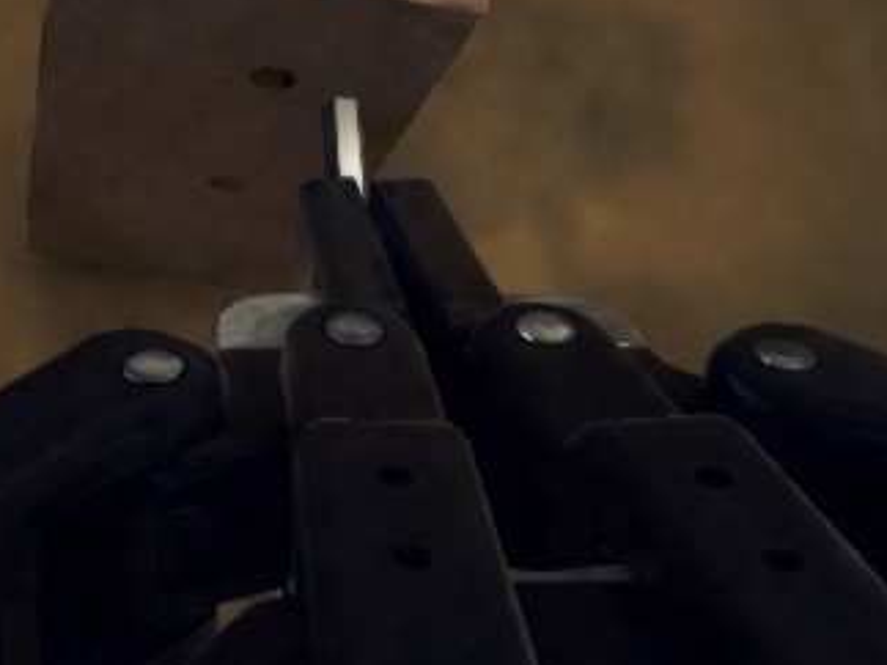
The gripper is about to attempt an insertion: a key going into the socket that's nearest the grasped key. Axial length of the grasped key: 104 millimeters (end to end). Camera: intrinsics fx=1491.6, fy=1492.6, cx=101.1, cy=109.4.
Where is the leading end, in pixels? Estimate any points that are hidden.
[341, 107]

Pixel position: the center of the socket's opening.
[272, 78]

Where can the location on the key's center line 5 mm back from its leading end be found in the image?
[343, 138]

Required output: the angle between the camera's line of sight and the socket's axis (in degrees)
64

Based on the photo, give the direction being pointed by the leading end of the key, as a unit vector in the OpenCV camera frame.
[0.04, -0.80, 0.60]

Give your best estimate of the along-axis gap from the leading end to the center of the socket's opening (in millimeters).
4

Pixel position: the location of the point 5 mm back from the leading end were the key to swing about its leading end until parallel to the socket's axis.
[337, 141]

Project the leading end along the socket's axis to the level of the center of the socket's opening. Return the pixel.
[344, 77]

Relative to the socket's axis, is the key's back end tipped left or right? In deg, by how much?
8 deg right

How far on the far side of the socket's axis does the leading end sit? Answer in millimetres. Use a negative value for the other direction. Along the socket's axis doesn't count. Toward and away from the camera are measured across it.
-3

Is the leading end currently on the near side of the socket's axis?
Yes

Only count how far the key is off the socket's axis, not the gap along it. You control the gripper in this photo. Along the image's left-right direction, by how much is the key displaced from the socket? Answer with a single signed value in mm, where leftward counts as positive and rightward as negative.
-10 mm

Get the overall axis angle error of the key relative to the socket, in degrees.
14
